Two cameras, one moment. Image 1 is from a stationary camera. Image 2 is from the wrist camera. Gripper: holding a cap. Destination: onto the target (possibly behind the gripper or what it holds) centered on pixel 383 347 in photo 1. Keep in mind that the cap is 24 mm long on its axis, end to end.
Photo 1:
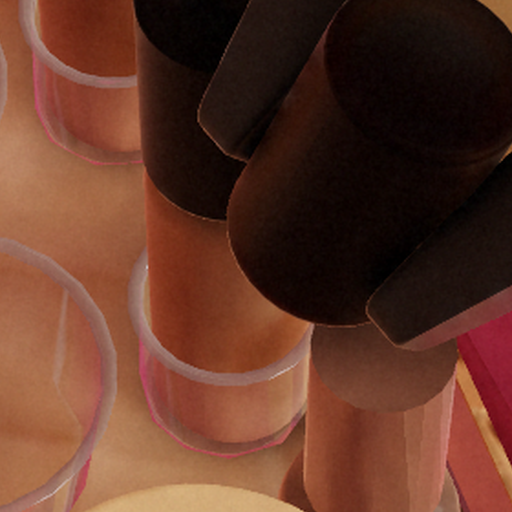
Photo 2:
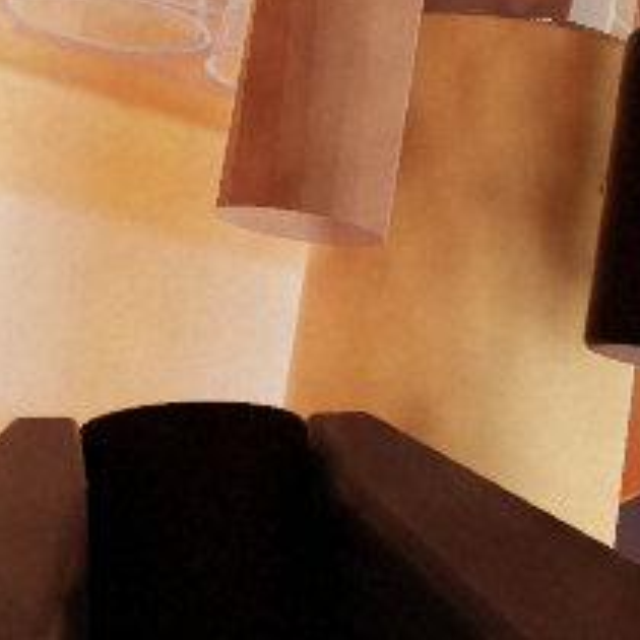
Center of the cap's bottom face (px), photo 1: (321, 239)
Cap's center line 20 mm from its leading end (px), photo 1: (411, 98)
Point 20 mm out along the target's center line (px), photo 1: (395, 205)
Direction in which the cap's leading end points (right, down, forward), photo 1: [-0.23, 0.56, 0.79]
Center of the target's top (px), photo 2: (298, 227)
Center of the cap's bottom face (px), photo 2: (191, 424)
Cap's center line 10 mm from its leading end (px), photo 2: (199, 588)
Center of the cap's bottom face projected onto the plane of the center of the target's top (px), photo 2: (226, 220)
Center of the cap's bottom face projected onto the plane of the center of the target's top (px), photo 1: (316, 331)
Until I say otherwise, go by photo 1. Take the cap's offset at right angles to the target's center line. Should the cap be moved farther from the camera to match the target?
No
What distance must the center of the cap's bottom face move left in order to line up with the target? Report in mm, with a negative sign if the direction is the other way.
-5.1
